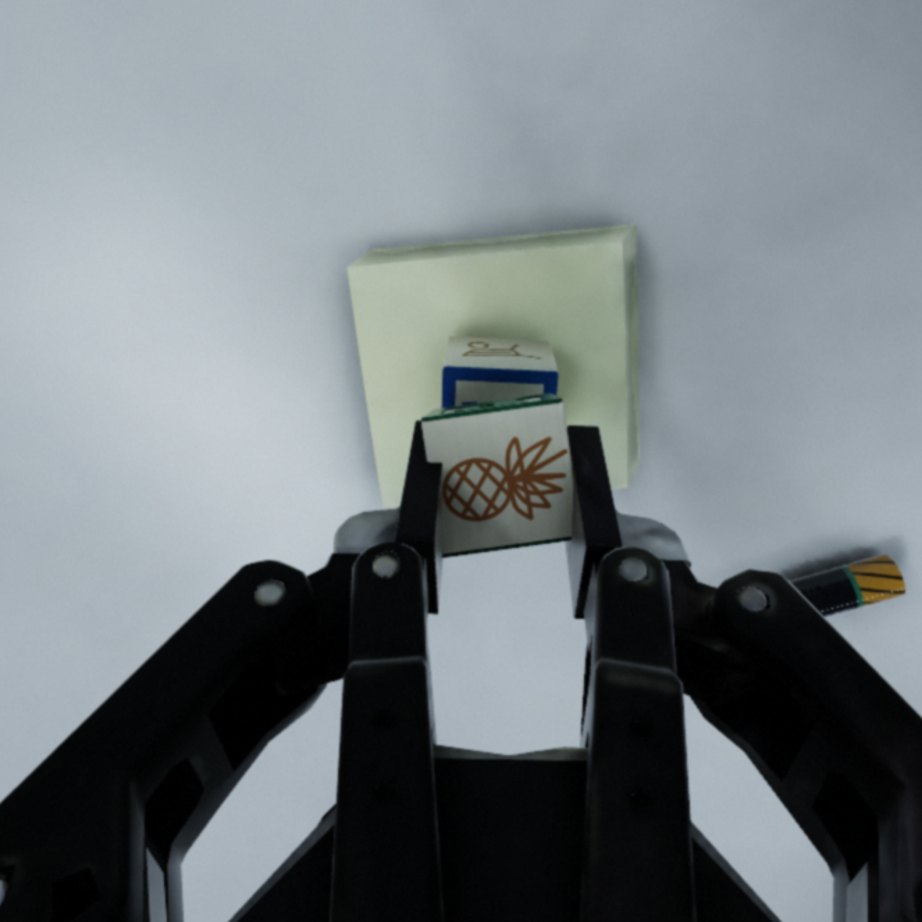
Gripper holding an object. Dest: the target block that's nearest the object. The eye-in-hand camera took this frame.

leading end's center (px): (500, 459)
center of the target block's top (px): (497, 423)
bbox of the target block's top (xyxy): [440, 366, 559, 476]
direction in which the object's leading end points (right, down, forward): [0.00, -0.06, 1.00]
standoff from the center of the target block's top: 10 mm
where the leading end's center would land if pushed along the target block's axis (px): (499, 442)

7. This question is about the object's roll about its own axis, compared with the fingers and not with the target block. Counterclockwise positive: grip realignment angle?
-9°

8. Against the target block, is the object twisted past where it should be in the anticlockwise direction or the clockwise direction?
anticlockwise

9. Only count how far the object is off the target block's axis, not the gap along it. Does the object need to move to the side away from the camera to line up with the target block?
No

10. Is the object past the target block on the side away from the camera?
Yes

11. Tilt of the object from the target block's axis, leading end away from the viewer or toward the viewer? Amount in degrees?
18° away
